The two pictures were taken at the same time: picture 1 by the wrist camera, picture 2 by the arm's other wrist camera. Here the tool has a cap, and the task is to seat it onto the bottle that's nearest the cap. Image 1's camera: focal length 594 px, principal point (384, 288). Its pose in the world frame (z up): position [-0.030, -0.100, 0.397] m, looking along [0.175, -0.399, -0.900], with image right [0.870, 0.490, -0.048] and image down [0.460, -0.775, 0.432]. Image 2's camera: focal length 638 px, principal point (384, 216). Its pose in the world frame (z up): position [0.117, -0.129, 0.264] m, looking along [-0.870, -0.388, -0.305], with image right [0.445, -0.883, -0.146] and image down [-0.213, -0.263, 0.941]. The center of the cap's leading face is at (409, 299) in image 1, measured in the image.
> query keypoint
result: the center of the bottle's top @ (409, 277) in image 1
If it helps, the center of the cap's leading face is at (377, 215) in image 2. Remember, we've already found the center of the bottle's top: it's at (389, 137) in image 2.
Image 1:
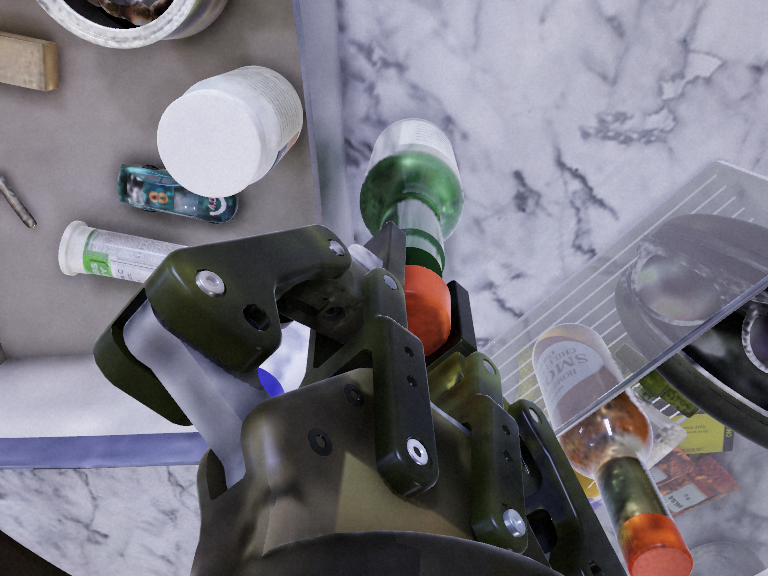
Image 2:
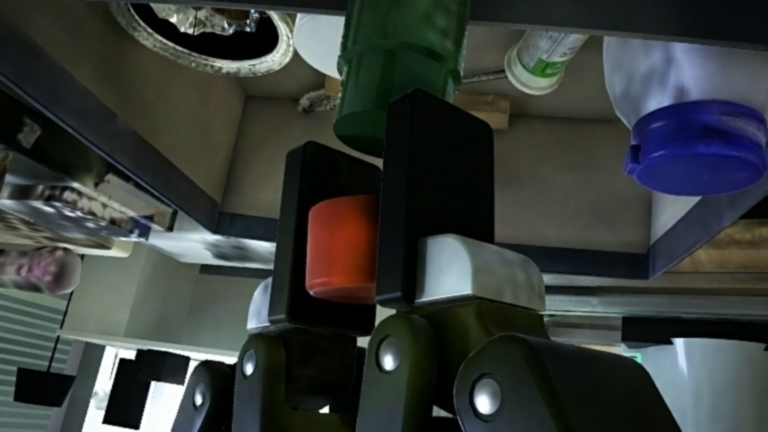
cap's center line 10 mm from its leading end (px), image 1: (408, 317)
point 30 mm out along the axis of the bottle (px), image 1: (408, 319)
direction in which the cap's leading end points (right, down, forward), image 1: [0.09, -0.54, 0.84]
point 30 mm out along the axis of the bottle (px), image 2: (366, 285)
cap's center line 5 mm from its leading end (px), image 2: (377, 240)
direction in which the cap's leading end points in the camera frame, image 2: [0.02, -0.96, 0.27]
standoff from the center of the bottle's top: 16.3 mm
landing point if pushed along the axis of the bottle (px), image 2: (390, 137)
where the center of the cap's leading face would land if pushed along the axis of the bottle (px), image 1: (410, 277)
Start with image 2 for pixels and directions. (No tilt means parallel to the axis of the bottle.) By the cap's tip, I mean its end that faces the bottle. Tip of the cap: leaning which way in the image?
Left
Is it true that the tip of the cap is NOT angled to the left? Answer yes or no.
no
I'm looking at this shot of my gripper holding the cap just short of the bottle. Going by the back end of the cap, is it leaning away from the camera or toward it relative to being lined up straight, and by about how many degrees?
Away from the camera, 1.7°
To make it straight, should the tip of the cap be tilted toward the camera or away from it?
The tip should be tilted 1.7° away from the camera.
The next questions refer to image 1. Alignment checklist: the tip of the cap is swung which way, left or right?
right
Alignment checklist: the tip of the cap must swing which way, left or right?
left
